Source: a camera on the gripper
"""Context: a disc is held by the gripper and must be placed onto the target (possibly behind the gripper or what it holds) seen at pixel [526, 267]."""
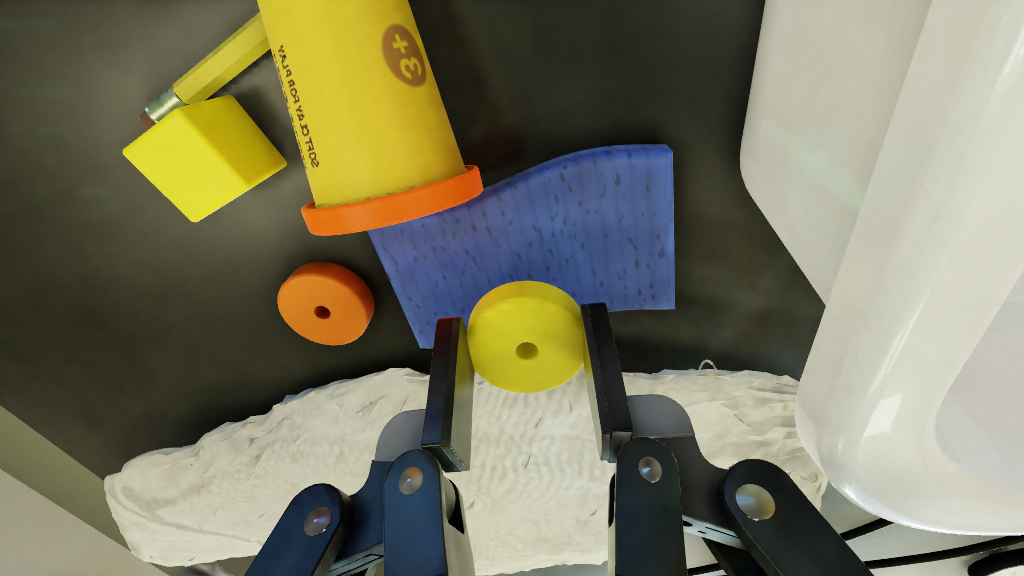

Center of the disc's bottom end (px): (526, 328)
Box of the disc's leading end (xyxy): [468, 278, 584, 370]
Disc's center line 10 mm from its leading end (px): (526, 349)
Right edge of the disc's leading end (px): (584, 328)
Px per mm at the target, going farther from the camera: 2.4
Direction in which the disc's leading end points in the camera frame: [0.02, -0.54, 0.84]
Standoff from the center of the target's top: 29.8 mm
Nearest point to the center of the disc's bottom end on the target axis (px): (525, 316)
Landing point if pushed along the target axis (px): (527, 278)
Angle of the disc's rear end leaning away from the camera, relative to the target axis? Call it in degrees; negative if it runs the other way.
-1
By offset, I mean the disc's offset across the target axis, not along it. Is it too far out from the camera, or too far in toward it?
Too far out from the camera, 4.6 mm.
